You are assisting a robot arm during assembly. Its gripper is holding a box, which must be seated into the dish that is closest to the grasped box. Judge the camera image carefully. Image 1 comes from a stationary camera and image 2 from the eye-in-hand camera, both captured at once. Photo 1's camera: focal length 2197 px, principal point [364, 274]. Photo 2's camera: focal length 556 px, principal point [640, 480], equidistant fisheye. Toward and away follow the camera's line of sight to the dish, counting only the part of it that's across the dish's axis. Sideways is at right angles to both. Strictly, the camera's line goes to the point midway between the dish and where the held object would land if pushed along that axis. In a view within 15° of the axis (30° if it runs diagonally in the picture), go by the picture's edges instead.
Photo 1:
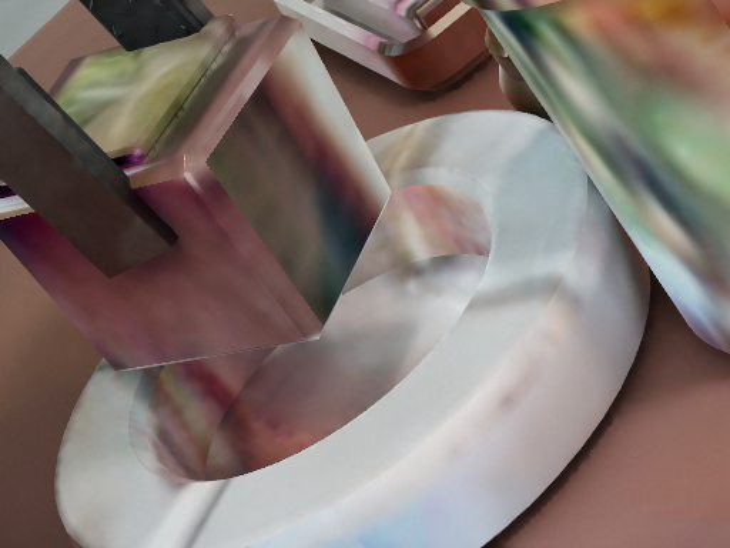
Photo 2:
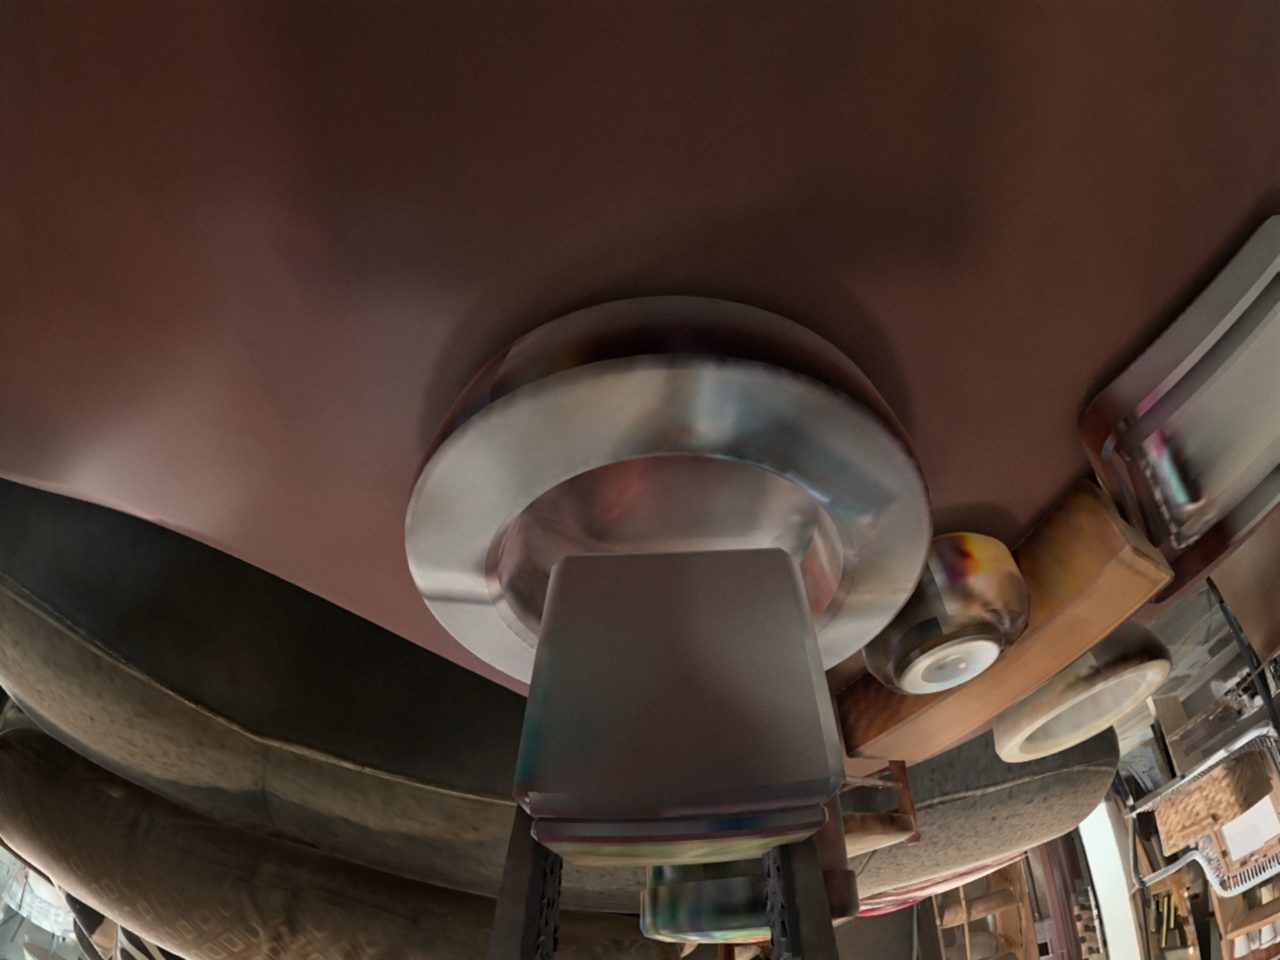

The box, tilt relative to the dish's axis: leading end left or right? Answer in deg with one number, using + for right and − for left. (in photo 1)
-4
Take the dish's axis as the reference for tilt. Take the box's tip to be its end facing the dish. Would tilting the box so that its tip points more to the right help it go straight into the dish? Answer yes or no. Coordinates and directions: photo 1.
yes
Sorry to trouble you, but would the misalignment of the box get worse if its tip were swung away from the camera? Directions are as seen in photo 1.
Yes
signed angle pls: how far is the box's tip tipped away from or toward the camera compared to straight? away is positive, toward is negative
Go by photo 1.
+2°
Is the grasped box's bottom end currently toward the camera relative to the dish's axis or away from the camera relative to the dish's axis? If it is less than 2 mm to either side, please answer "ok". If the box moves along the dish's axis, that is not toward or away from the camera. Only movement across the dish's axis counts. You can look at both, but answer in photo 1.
away
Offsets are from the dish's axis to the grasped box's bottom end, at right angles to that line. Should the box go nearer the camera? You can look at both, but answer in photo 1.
Yes
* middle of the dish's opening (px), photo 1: [307, 318]
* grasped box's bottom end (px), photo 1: [257, 292]
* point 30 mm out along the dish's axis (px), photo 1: [239, 230]
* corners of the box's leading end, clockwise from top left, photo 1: [200, 245], [394, 206], [321, 343], [120, 375]
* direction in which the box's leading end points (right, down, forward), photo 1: [0.47, 0.74, 0.48]
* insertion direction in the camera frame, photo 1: [0.54, 0.71, 0.45]
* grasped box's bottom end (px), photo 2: [671, 616]
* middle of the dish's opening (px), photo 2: [671, 599]
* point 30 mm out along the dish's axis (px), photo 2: [674, 690]
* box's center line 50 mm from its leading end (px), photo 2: [681, 801]
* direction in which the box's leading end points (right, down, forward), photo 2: [-0.02, -0.72, 0.70]
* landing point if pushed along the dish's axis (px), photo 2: [670, 582]
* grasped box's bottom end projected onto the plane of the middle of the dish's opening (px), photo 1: [283, 324]
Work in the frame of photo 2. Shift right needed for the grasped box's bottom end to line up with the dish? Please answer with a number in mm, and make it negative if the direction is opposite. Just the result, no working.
0.2
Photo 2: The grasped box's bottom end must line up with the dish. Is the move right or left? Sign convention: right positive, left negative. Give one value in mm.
0.2
